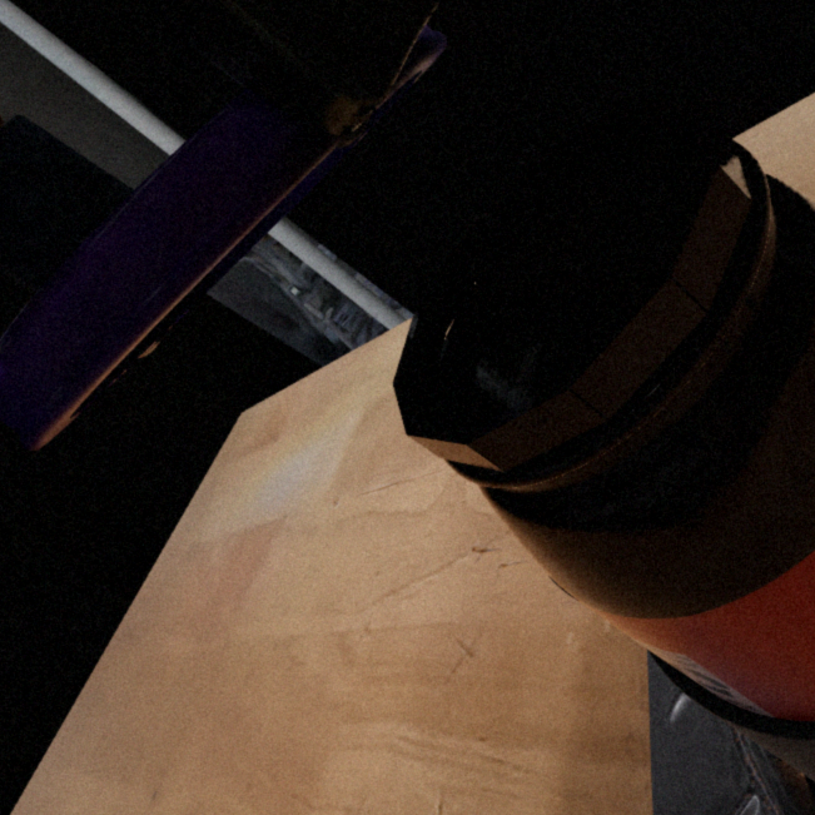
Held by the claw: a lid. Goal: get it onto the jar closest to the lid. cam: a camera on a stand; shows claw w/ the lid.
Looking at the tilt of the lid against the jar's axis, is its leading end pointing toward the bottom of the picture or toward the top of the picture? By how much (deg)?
Down, 5°
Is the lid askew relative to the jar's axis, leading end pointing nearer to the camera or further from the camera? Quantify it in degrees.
Nearer, 8°
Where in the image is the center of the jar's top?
[533, 255]
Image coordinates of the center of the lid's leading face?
[258, 234]
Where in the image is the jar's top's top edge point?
[665, 93]
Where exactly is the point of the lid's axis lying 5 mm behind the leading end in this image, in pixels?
[228, 206]
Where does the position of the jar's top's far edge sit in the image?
[471, 224]
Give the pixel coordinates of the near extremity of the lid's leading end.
[219, 258]
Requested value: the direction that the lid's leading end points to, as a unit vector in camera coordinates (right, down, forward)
[0.69, 0.69, 0.22]
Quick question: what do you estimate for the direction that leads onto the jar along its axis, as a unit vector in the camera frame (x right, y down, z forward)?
[0.71, 0.60, 0.36]
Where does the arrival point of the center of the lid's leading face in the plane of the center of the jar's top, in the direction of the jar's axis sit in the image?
[439, 370]
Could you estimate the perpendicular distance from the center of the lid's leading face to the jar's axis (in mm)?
21.1 mm
